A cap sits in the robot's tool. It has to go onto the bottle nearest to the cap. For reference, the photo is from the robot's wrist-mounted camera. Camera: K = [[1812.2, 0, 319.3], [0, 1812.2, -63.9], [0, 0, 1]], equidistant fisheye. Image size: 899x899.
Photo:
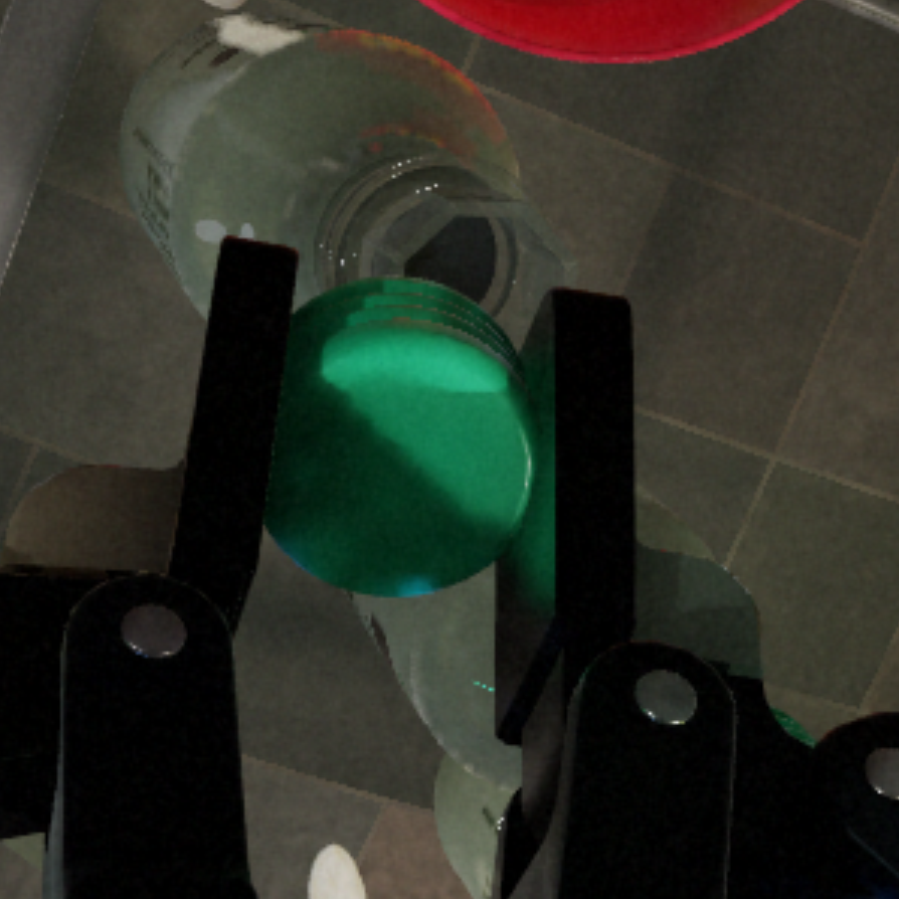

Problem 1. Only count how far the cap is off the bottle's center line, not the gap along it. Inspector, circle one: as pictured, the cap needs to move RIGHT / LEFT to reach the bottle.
Right
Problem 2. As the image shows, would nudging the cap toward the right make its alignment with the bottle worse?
No
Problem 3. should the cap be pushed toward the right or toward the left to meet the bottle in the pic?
toward the right
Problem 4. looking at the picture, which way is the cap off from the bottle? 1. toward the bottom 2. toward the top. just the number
1
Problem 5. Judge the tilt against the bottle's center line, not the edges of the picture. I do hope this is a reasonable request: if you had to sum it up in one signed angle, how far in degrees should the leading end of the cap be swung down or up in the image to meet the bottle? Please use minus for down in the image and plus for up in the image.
-9°
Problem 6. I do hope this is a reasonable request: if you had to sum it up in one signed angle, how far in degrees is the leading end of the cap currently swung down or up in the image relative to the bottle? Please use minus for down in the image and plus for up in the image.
+9°
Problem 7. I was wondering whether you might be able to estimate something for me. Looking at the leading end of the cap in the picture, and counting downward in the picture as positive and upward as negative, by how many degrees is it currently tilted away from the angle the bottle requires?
-9°
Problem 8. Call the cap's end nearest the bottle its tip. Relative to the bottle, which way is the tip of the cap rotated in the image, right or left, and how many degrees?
Right, 9 degrees
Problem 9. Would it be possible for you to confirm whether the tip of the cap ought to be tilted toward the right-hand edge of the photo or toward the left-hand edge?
It ought to be tilted toward the left-hand edge.
